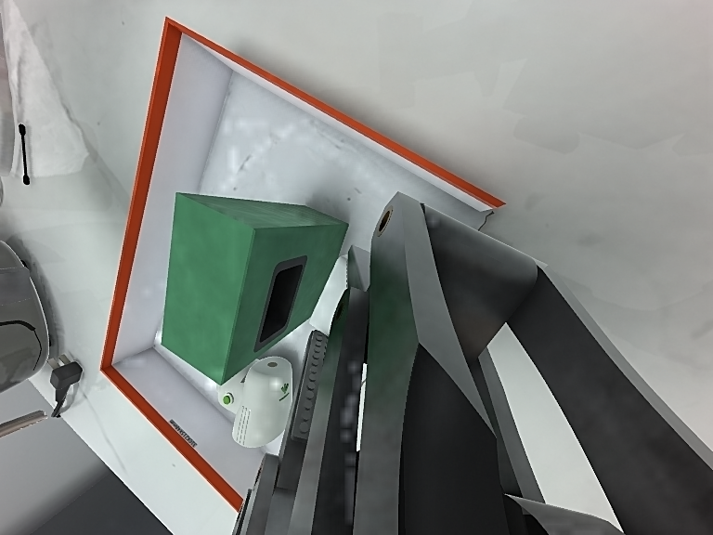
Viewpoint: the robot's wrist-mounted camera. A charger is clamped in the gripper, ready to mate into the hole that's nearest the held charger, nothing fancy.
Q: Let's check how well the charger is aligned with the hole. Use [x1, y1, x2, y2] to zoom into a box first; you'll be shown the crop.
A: [170, 130, 420, 380]
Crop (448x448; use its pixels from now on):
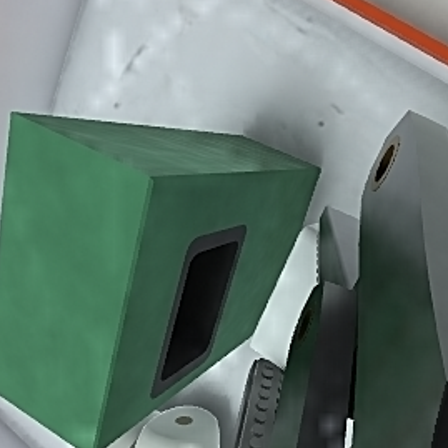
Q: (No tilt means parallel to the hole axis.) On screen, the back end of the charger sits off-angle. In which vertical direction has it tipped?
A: Down
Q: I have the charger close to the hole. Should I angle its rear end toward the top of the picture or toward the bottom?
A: Top
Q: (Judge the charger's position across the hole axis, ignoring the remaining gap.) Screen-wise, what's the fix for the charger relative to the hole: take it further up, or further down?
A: Take it further down on the screen.
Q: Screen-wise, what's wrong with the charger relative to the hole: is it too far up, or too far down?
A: It's too far up on the screen.
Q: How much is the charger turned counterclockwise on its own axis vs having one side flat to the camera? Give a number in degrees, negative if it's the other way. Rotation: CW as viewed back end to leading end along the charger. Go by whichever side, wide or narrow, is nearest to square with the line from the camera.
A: +26
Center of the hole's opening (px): (200, 309)
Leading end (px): (289, 280)
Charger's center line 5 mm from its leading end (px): (303, 289)
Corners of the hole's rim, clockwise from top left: (192, 254), (240, 239), (207, 350), (158, 384)
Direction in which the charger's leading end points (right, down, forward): [-0.84, -0.49, 0.22]
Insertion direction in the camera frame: [-0.89, -0.40, 0.23]
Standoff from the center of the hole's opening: 19.8 mm
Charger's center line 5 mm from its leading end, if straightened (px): (304, 287)
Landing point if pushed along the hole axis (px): (235, 253)
